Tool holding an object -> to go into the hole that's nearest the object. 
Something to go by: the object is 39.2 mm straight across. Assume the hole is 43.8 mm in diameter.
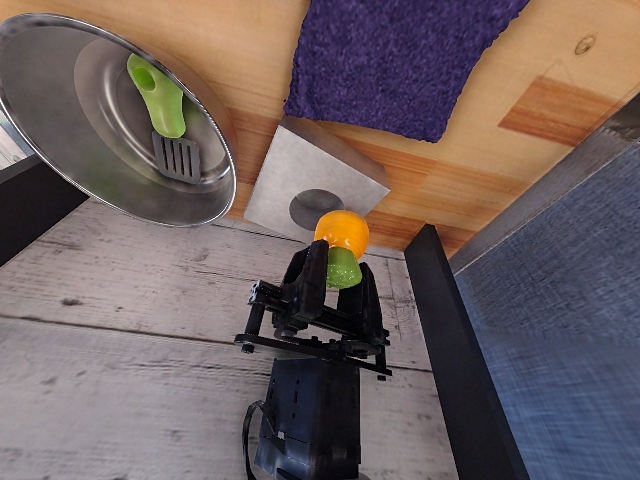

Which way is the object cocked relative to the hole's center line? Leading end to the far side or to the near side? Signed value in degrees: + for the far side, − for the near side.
-5

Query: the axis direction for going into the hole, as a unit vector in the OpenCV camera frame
[0.06, -0.74, 0.67]

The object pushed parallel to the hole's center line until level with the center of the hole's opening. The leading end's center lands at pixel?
(342, 217)

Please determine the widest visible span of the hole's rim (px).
56

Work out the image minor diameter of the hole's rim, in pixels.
42

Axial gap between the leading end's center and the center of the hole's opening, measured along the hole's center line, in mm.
9 mm

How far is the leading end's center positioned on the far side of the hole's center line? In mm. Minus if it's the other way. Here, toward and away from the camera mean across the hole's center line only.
4

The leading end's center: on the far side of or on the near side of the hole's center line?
Far side

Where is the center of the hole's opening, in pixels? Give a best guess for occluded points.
(316, 212)

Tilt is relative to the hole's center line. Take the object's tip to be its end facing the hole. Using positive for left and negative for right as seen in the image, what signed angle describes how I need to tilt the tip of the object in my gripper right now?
4°

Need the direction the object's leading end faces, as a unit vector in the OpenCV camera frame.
[0.13, -0.80, 0.59]

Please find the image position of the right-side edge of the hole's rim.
(345, 213)

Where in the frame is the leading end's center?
(342, 225)
